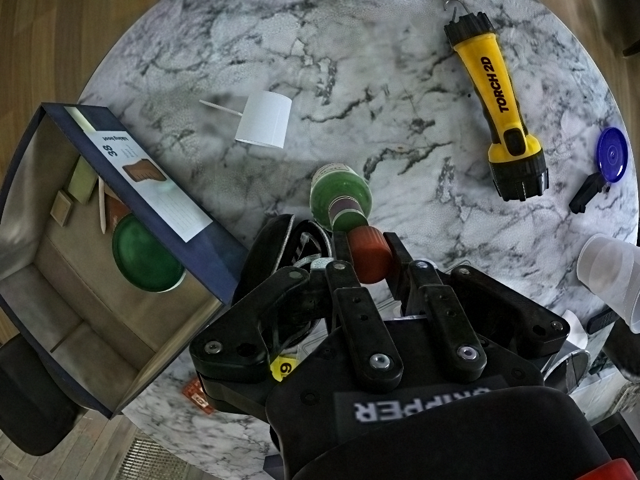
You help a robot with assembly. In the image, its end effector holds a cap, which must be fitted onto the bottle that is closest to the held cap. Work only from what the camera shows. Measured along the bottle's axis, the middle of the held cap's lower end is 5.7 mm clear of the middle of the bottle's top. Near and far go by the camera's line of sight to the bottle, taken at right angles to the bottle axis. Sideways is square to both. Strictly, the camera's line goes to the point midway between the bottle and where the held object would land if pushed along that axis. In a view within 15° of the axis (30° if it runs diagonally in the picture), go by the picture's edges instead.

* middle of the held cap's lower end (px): [363, 245]
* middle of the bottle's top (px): [351, 229]
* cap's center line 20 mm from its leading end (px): [370, 263]
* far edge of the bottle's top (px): [357, 245]
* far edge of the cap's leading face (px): [370, 262]
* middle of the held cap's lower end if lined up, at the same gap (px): [352, 232]
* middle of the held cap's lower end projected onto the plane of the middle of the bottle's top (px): [362, 242]
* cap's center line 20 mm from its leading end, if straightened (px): [369, 259]
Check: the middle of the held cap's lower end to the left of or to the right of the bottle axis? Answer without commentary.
right
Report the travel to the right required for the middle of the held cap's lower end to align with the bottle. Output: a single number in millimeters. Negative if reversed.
-3.5
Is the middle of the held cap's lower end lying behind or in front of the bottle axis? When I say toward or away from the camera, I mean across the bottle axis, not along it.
behind
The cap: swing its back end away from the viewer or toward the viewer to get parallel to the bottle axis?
toward
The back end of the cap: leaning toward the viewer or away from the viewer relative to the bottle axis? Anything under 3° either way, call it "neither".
away
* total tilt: 7°
